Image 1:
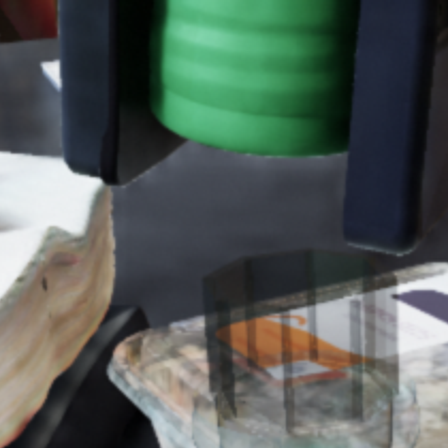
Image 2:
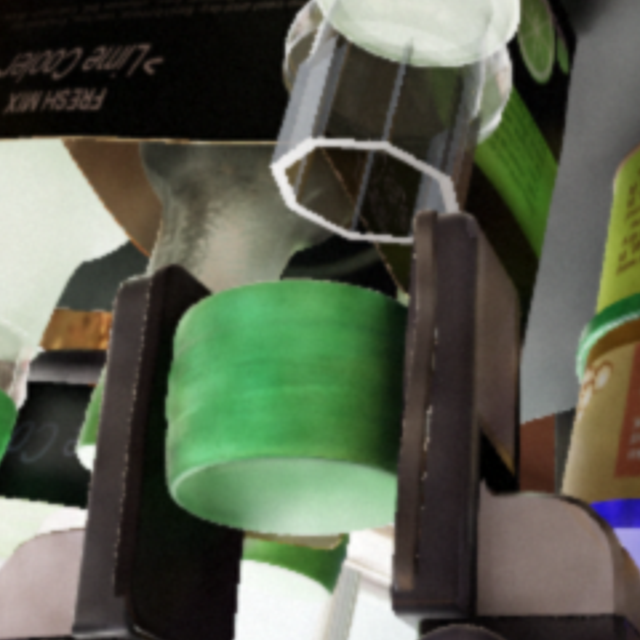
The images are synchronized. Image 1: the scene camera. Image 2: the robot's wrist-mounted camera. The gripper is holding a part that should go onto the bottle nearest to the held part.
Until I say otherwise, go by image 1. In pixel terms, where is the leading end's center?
(269, 116)
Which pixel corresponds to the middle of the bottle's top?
(297, 277)
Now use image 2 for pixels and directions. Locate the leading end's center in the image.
(303, 332)
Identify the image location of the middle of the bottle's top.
(365, 193)
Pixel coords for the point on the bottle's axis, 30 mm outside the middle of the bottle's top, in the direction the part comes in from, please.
(299, 453)
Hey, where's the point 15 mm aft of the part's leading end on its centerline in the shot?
(299, 474)
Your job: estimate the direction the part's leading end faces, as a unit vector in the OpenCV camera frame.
[0.02, -0.87, 0.50]
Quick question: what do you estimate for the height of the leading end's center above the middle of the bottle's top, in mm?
17.3 mm
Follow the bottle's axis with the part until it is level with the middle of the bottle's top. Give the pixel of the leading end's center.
(341, 190)
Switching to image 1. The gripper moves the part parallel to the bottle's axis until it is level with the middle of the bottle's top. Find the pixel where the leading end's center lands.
(278, 273)
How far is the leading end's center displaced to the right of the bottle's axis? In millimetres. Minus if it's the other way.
-2.1
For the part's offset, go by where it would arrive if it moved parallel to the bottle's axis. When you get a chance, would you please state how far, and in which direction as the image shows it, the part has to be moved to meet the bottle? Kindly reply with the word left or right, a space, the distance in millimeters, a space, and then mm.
right 2.1 mm
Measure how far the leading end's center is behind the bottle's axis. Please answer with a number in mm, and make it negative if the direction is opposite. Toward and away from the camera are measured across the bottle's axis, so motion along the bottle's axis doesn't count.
1.7
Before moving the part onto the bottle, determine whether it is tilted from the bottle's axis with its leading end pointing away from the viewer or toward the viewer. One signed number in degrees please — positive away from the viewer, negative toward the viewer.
8.5
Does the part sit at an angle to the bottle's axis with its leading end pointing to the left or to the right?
left
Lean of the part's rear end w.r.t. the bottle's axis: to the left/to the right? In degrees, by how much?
right, 8.4°
